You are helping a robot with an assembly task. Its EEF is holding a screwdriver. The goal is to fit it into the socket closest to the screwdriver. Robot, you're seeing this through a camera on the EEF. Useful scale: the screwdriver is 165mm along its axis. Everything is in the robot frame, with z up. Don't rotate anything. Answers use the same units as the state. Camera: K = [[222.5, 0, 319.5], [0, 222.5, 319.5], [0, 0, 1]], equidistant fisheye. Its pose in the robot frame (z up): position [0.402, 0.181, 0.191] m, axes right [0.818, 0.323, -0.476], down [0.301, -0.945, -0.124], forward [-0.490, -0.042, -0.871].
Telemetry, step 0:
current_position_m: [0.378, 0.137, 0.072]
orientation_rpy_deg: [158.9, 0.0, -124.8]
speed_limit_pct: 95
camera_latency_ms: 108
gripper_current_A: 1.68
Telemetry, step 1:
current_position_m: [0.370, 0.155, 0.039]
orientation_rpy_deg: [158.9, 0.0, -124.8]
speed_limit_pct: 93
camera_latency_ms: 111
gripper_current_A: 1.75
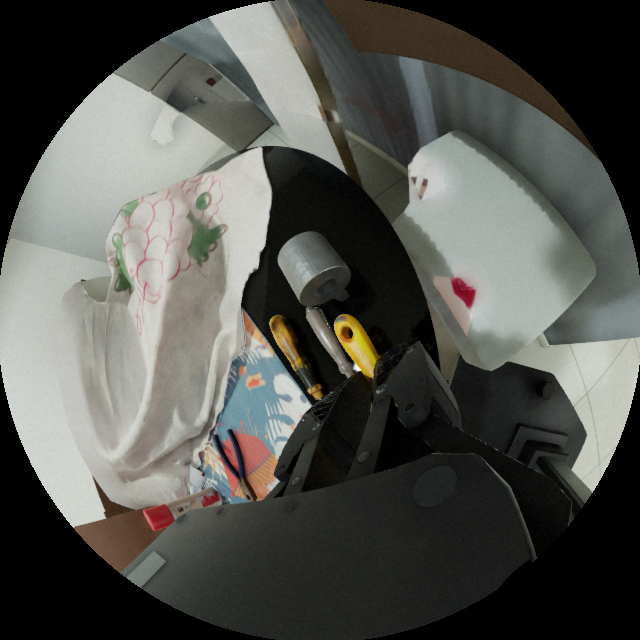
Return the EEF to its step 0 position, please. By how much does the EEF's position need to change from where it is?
[0.008, -0.018, 0.033]
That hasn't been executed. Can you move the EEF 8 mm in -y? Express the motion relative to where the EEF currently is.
[0.000, -0.008, 0.000]
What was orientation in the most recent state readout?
[158.9, 0.0, -124.8]
